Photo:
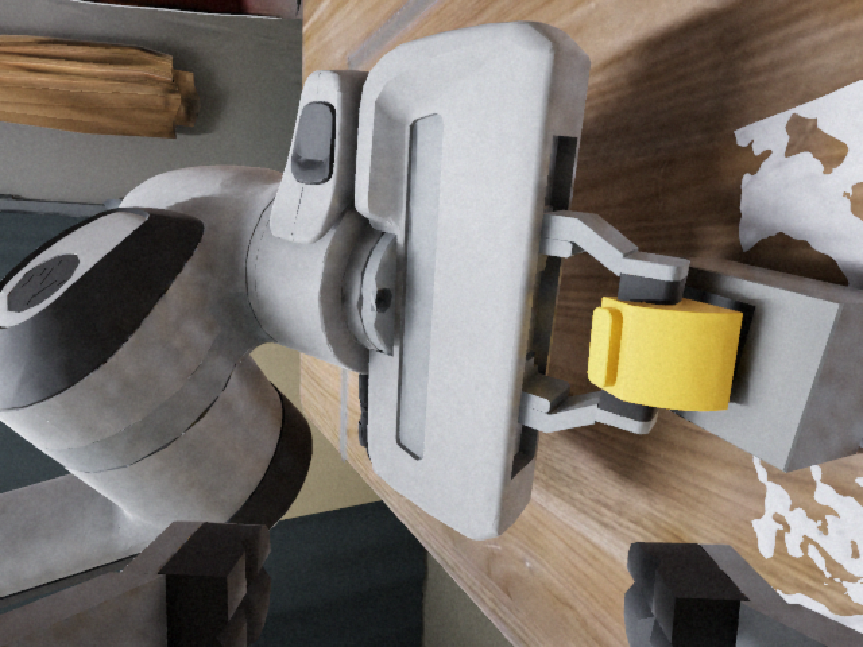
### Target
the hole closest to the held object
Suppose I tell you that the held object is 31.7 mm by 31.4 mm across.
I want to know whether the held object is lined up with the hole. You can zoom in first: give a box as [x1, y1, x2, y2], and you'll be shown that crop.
[530, 200, 790, 460]
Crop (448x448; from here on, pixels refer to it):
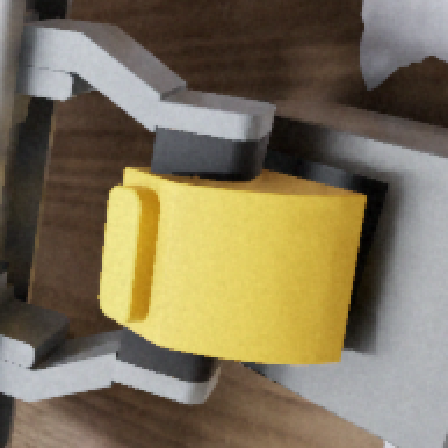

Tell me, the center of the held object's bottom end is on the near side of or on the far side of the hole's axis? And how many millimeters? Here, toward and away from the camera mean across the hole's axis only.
near side, 3.2 mm

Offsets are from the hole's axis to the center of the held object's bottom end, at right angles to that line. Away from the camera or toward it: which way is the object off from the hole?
toward

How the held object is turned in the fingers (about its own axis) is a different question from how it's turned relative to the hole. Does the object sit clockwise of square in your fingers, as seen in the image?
No

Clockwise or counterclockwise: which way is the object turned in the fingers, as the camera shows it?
counterclockwise

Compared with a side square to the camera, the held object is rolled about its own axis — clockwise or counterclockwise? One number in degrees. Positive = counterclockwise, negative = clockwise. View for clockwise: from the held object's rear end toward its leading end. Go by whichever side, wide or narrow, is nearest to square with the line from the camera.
-18

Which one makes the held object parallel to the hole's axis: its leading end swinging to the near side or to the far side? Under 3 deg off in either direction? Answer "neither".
far side

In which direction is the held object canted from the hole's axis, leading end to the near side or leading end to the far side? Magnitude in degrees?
near side, 12 deg
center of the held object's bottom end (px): (290, 257)
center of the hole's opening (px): (287, 240)
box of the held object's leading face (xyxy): [227, 164, 368, 363]
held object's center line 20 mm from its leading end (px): (203, 262)
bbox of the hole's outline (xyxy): [204, 140, 389, 350]
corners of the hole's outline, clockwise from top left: (240, 140), (389, 183), (340, 350), (204, 286)
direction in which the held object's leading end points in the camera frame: [0.96, -0.03, 0.27]
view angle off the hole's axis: 36 deg
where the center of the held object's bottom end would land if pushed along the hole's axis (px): (303, 256)
